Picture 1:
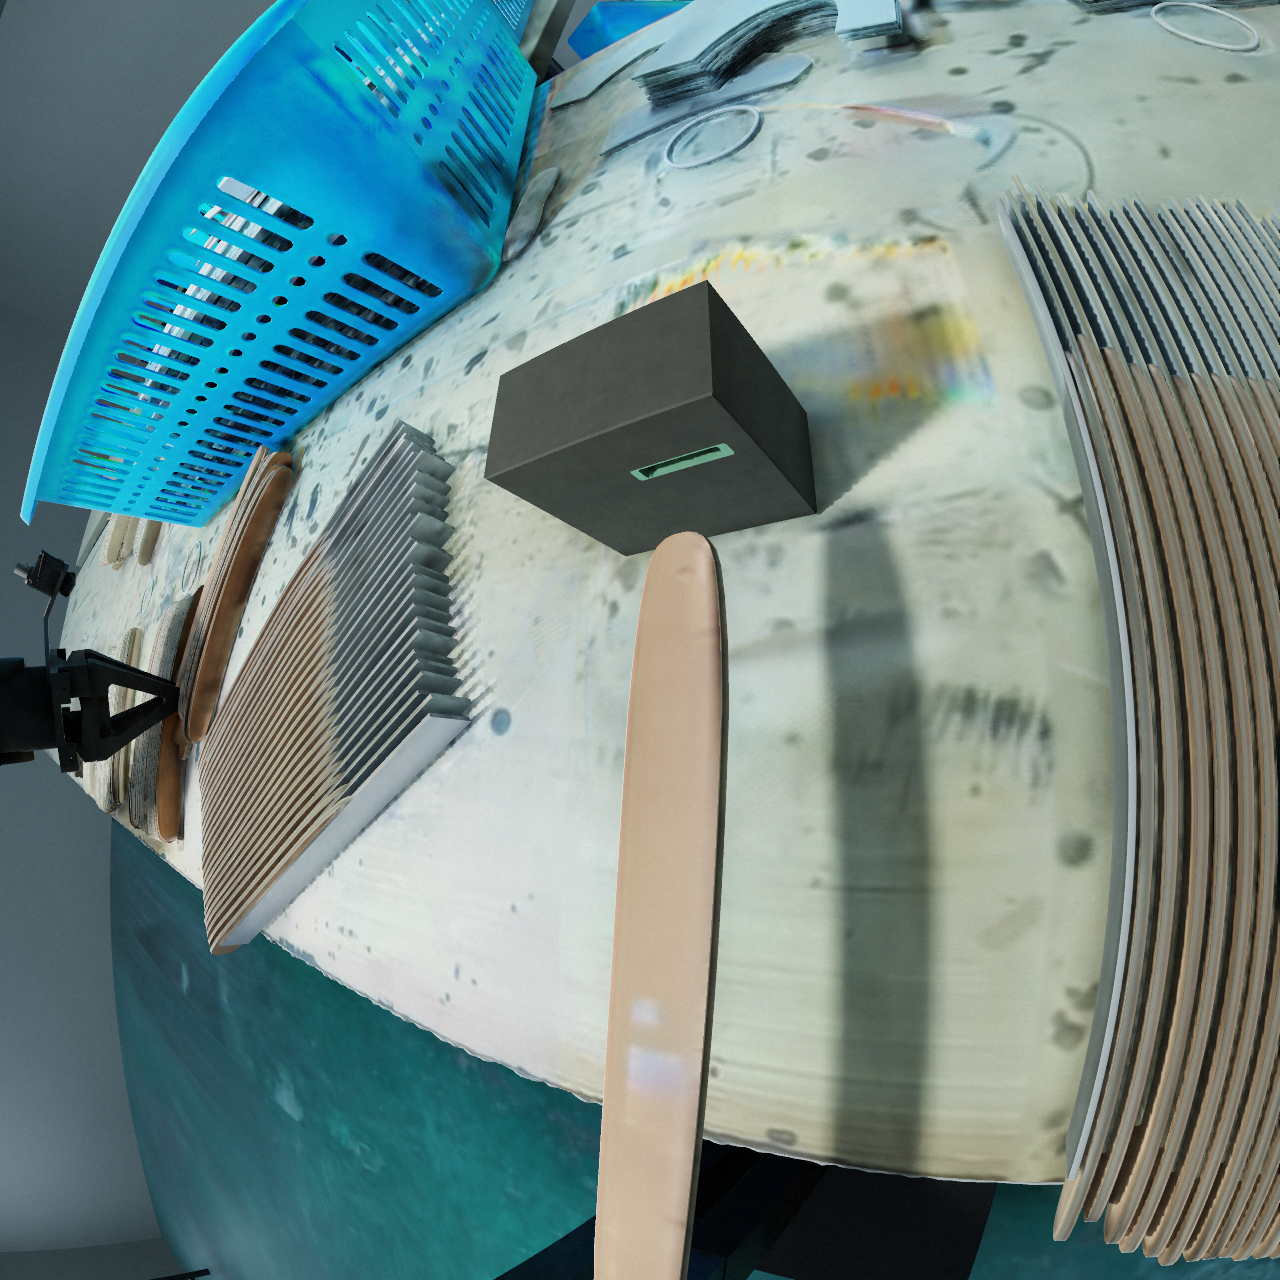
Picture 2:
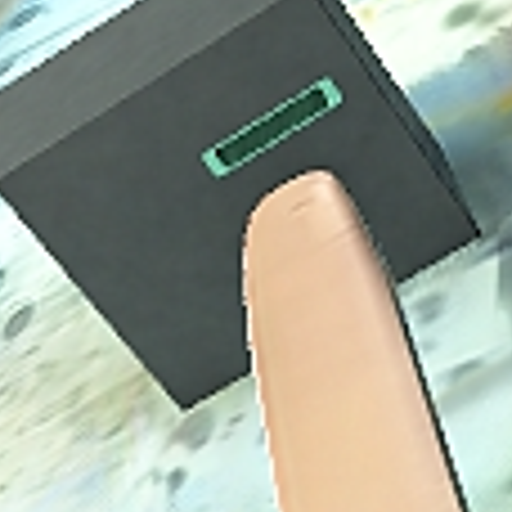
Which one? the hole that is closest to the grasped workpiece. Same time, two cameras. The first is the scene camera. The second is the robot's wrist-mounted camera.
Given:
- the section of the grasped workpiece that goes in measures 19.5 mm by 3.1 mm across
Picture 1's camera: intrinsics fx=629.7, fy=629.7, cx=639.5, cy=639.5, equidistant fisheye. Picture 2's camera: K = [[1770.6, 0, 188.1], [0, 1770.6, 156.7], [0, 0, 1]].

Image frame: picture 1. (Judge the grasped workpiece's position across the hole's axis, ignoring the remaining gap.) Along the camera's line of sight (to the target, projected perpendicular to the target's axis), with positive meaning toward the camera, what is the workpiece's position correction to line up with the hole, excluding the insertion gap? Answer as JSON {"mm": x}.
{"mm": 2}
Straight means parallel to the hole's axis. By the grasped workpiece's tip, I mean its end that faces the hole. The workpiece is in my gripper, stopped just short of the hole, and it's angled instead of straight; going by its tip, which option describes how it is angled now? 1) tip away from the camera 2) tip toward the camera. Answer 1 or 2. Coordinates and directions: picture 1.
1
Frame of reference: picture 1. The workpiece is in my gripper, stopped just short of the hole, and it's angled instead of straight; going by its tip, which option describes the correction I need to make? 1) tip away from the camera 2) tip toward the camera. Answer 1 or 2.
2
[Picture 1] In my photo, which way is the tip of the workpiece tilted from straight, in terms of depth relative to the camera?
Away from the camera
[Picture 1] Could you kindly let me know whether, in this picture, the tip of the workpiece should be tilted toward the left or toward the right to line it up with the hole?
The tip should be tilted toward the left.
